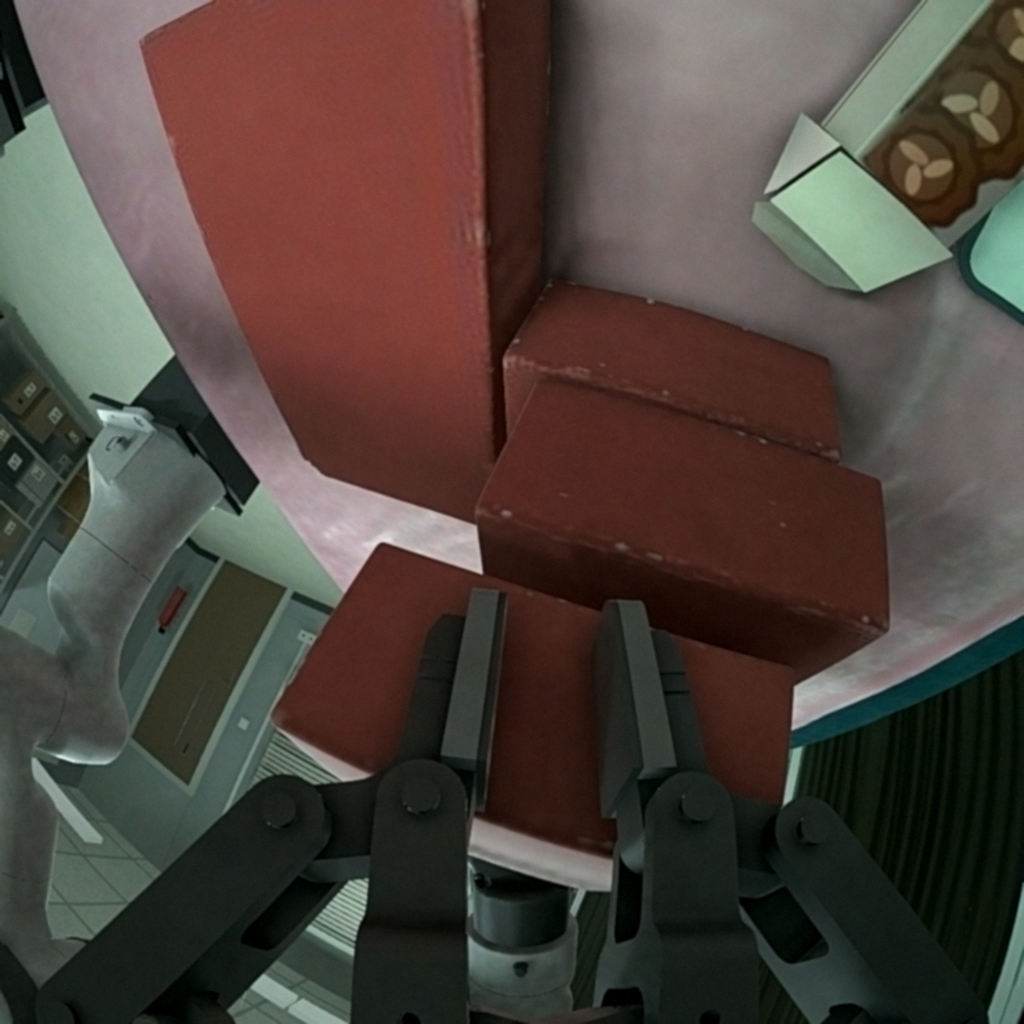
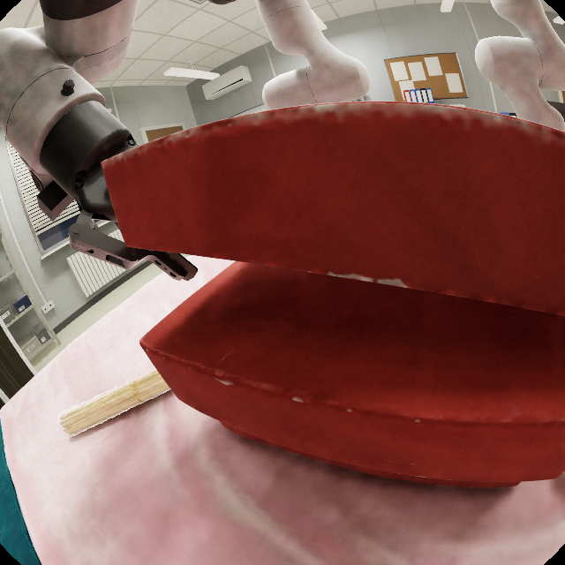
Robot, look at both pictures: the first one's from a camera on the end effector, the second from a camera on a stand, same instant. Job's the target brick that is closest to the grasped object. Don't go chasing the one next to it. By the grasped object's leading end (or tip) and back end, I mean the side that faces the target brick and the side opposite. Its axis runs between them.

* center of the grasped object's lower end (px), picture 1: (545, 744)
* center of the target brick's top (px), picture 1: (613, 686)
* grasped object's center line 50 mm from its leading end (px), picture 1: (507, 849)
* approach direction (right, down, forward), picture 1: [0.34, -0.80, 0.50]
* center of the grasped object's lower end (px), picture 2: (351, 220)
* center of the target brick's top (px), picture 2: (350, 301)
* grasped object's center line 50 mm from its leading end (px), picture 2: (347, 121)
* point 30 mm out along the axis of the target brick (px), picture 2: (341, 245)
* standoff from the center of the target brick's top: 34.9 mm
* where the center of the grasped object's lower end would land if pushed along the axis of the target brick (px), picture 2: (360, 280)
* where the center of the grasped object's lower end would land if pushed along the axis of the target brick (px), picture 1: (569, 673)
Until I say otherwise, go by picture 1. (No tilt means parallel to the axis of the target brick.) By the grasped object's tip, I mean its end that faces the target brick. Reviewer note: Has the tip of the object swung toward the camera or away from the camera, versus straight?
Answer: The tip has swung 10° away from the camera.
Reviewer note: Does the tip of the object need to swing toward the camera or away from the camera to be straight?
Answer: The tip needs to swing 10° toward the camera.
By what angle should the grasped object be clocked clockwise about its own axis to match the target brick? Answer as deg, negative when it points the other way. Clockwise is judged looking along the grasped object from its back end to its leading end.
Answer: 0
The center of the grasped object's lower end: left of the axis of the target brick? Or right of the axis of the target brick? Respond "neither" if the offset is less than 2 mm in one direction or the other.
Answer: left
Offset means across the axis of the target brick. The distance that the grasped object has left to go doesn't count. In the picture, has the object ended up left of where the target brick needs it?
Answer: Yes
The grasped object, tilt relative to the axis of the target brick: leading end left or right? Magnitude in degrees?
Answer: left, 1°
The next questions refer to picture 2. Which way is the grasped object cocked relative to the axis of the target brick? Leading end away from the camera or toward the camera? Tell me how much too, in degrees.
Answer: away, 4°
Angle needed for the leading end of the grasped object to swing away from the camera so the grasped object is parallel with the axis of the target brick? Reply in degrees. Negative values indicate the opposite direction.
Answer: -4
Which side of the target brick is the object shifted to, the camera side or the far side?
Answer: The far side, 19.9 mm.
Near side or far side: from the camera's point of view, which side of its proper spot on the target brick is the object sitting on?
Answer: Far side
